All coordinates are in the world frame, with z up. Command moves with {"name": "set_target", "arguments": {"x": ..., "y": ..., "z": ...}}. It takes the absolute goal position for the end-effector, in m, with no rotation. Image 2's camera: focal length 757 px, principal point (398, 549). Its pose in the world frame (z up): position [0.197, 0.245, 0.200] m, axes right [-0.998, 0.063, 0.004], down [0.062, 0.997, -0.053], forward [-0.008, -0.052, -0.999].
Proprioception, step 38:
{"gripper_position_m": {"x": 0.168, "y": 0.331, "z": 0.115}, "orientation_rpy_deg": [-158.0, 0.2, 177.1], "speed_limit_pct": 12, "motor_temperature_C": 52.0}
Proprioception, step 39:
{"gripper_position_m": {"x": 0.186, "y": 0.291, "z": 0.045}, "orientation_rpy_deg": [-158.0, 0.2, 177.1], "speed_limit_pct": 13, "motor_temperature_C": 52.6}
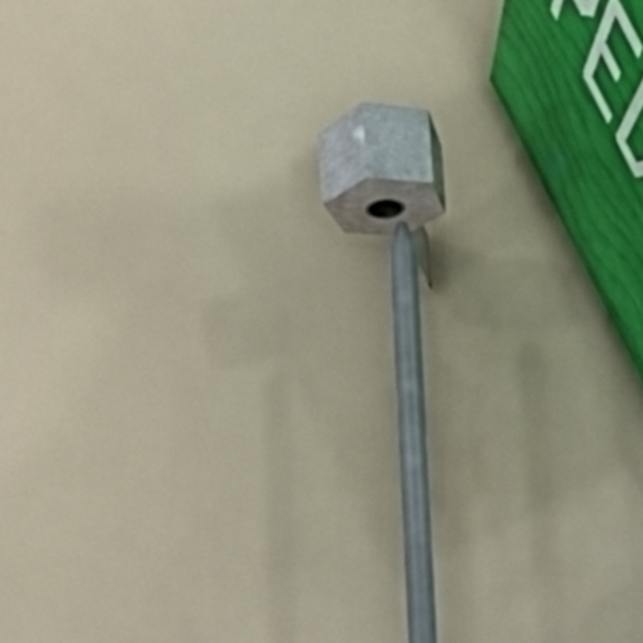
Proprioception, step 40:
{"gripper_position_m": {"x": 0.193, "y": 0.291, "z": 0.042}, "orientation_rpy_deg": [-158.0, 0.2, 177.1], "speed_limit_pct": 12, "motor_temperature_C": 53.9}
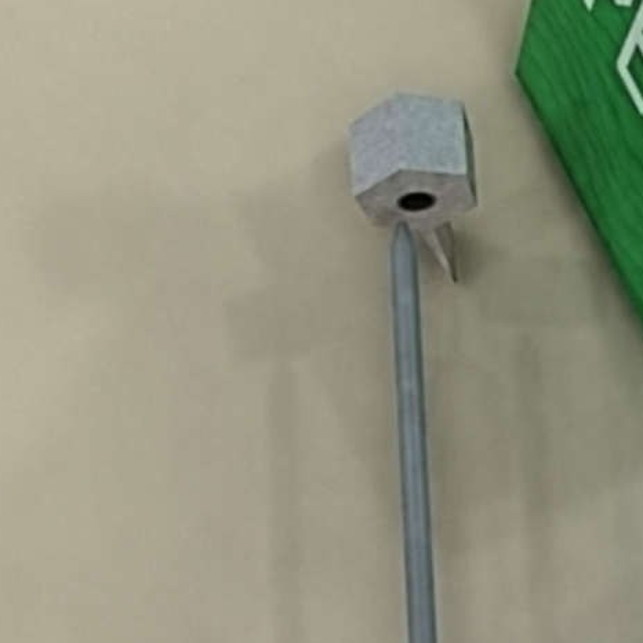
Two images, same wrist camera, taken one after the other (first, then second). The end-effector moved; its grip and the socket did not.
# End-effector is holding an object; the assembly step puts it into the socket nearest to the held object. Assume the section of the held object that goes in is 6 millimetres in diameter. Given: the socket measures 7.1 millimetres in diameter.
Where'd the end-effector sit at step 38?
{"x": 0.168, "y": 0.331, "z": 0.115}

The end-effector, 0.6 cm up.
{"name": "set_target", "arguments": {"x": 0.193, "y": 0.291, "z": 0.048}}

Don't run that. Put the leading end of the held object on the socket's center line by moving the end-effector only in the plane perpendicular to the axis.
{"name": "set_target", "arguments": {"x": 0.190, "y": 0.291, "z": 0.044}}
